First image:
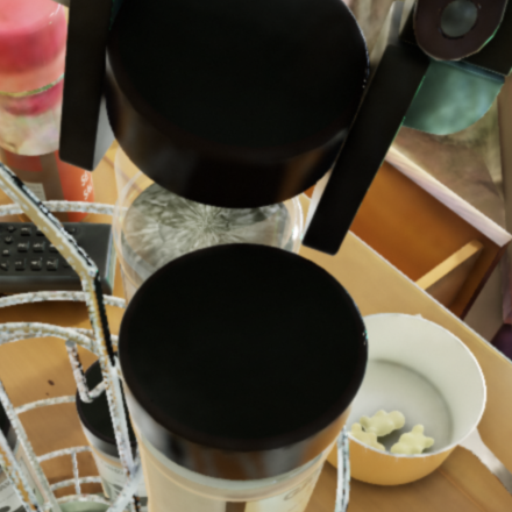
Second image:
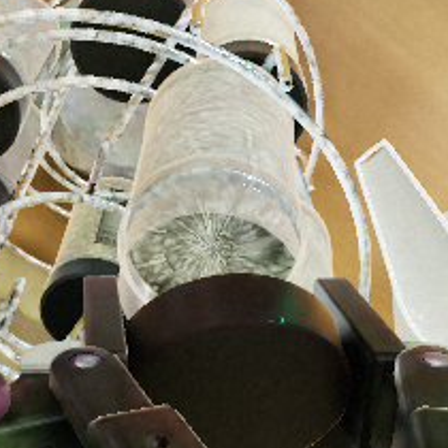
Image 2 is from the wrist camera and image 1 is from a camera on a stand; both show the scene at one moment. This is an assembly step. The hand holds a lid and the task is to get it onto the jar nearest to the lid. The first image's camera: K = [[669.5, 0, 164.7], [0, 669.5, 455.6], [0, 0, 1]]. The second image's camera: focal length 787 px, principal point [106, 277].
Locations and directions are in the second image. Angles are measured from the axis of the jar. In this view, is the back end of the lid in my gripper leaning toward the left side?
No
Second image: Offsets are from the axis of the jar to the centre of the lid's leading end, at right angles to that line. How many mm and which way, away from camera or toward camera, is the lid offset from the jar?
3.7 mm away from the camera.
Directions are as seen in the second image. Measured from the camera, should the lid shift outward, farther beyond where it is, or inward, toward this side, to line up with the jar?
Inward
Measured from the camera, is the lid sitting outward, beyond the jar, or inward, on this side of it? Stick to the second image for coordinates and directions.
Outward
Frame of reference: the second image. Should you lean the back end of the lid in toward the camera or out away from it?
toward
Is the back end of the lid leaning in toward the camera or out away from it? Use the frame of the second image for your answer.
away
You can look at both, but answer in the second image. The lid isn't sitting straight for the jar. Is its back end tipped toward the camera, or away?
Away
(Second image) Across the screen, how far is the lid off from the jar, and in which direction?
3.9 mm to the right
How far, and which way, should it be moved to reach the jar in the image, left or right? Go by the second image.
3.9 mm left
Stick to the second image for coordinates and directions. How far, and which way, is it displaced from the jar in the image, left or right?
3.9 mm right
